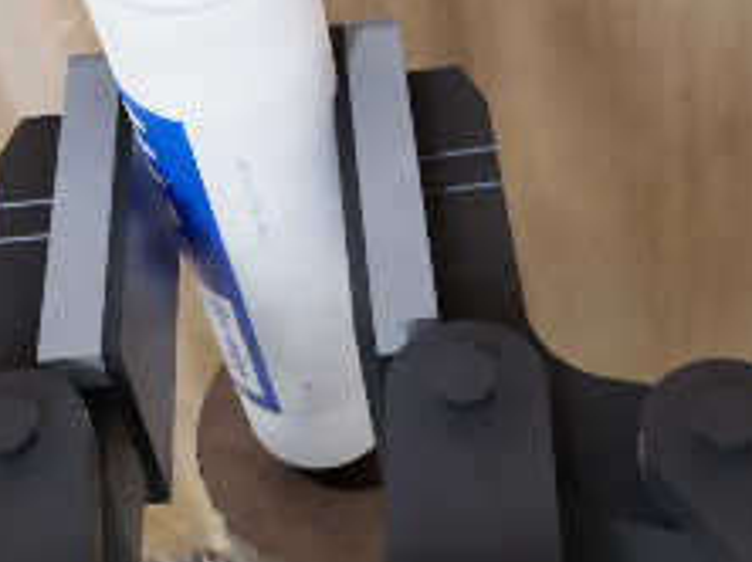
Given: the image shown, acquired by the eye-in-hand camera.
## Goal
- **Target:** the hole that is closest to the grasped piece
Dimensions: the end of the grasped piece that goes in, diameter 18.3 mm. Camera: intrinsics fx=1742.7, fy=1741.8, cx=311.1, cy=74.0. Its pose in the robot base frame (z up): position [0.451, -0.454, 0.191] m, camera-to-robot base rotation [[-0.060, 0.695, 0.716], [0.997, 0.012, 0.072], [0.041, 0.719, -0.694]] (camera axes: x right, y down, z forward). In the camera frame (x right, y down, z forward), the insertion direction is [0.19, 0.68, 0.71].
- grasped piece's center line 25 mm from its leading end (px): x=295, y=310
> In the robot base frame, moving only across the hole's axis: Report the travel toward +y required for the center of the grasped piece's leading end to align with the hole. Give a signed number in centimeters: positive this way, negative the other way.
0.36
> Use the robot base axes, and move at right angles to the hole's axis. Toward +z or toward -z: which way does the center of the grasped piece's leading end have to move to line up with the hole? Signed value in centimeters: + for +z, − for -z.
-0.04
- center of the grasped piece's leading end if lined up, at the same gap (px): x=350, y=391
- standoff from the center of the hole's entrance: 0.59 cm
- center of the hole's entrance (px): x=358, y=417
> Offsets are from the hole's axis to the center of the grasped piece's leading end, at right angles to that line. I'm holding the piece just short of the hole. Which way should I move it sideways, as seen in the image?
Right.
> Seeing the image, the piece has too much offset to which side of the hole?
The left
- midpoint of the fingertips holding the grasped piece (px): x=250, y=153
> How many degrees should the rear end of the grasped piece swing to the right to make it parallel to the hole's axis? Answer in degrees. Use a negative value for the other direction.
-1
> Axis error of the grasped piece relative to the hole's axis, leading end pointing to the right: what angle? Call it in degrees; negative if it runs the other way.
-1
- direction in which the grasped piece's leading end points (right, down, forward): [0.12, 0.54, 0.83]
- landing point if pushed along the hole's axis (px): x=329, y=423
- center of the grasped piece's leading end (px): x=321, y=398
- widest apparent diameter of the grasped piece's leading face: 148 px
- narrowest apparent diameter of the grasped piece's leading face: 137 px
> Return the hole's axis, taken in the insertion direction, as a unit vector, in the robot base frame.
[0.97, 0.25, 0.00]
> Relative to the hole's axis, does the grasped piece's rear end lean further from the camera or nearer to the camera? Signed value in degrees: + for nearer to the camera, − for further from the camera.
11
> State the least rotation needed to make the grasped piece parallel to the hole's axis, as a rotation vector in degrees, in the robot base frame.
[3, -10, 4]
